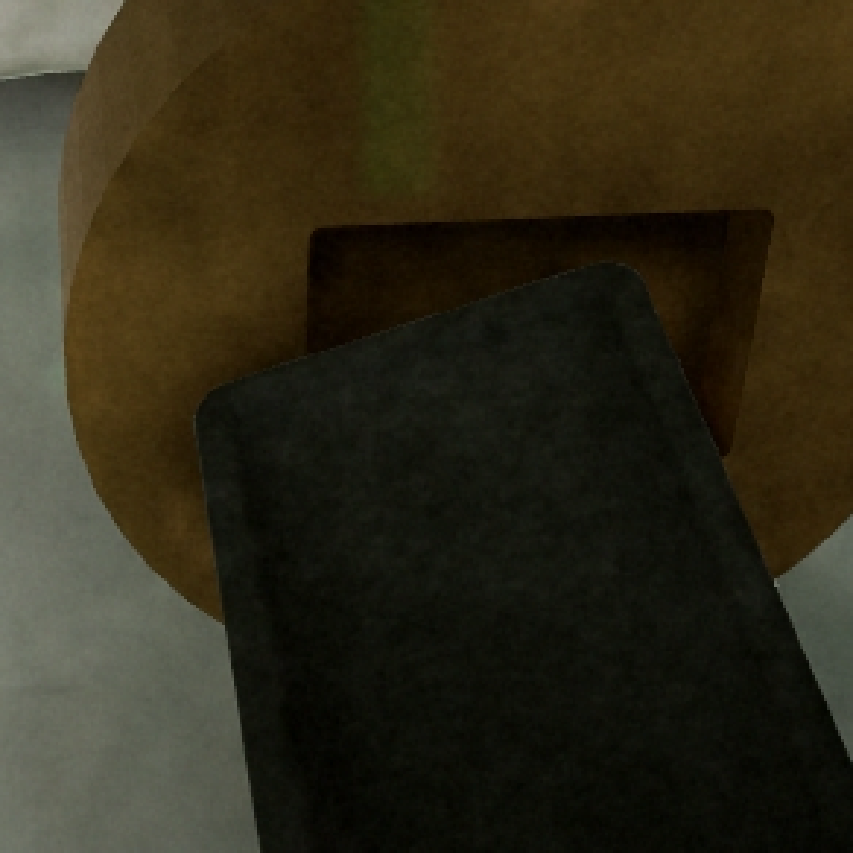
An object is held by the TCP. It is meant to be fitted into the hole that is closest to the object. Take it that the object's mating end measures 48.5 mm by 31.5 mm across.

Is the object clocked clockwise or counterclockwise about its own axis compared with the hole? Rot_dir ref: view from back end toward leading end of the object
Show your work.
Across its leading end, its midline runs from (245, 479) to (639, 351)
Matched to the hole, that would run from (235, 432) to (639, 399)
So it's rolled about 19° counterclockwise
Answer: counterclockwise
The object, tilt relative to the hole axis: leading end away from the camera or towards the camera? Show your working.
If it were straight, the object would be seen about 38° from end-on
It's seen about 47° from end-on
Its back end leans 47 - 38 = 9° away from the camera, so its leading end points towards the camera
Answer: towards
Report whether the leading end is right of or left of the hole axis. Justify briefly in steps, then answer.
Leading end at (442, 415), hole at (533, 350)
Gap along the axis ≈ 6.9 mm
Pushed straight in, it lands at (430, 379)
Its miss has a component of 106.3 px left
Scale that way ≈ 8.92 px/mm
Offset = 106.3 / 8.92 = 11.9 mm
Answer: left
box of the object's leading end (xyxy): [199, 249, 661, 564]
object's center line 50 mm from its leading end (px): (554, 803)
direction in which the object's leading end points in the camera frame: [-0.19, -0.67, 0.72]
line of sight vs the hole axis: 37°
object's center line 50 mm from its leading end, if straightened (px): (546, 753)
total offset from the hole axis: 11.9 mm
